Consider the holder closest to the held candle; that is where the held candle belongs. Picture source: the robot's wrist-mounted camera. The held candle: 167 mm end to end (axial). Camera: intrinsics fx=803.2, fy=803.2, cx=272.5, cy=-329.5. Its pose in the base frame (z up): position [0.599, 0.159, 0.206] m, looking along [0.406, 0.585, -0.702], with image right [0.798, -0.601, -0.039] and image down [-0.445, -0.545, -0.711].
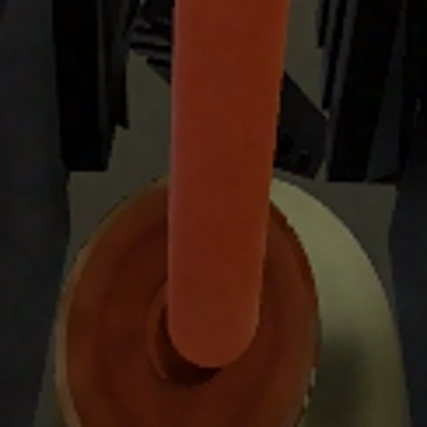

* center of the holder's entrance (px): (186, 321)
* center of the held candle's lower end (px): (212, 317)
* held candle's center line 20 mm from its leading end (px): (218, 218)
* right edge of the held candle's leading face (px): (257, 319)
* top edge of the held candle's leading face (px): (214, 267)
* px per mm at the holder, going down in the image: 9.7
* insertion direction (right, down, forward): [0.04, 0.71, 0.70]
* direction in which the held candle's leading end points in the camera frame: [-0.07, 0.91, 0.41]
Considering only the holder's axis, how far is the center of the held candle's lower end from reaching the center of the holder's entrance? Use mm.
Can't tell exactly from nearly end-on: probably 3 to 17 mm. A look from the side would help.
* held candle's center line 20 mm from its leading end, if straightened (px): (195, 290)
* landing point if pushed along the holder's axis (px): (215, 322)
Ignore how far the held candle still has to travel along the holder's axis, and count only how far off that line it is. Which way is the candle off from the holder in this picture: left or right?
right
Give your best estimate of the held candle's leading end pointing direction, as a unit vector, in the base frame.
[-0.29, -0.21, -0.93]
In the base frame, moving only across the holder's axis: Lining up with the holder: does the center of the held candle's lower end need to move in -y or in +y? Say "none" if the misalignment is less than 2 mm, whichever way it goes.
+y
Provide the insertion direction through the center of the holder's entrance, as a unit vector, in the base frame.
[0.00, 0.00, -1.00]
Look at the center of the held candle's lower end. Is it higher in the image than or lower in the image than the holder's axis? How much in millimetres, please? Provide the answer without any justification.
lower, 0.2 mm
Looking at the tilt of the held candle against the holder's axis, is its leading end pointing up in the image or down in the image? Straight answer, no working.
down
